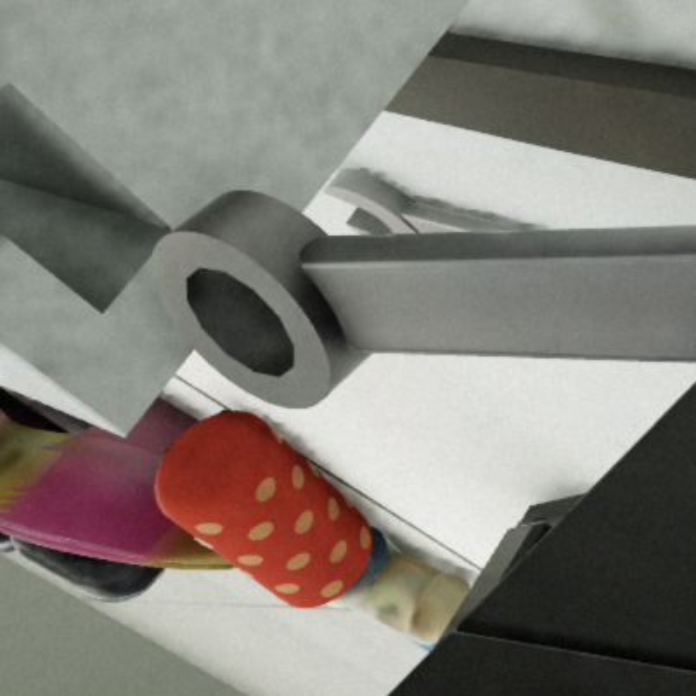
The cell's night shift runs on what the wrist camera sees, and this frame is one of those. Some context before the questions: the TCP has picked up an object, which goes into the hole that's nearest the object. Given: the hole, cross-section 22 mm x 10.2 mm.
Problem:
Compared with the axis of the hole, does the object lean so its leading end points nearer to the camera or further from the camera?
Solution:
further

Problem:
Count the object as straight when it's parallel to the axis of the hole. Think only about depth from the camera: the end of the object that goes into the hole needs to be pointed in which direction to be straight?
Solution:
Toward the camera

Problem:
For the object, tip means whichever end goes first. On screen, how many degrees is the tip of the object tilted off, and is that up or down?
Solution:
11.1°, down

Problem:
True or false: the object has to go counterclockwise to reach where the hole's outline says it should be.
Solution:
True.

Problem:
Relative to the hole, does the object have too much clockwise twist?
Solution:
Yes.
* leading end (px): (200, 301)
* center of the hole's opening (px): (57, 202)
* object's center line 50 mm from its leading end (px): (657, 295)
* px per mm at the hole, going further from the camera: 10.5
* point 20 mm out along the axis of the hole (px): (189, 241)

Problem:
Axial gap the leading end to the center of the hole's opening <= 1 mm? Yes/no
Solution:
no
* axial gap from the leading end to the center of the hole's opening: 22.7 mm
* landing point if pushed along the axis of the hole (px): (48, 251)
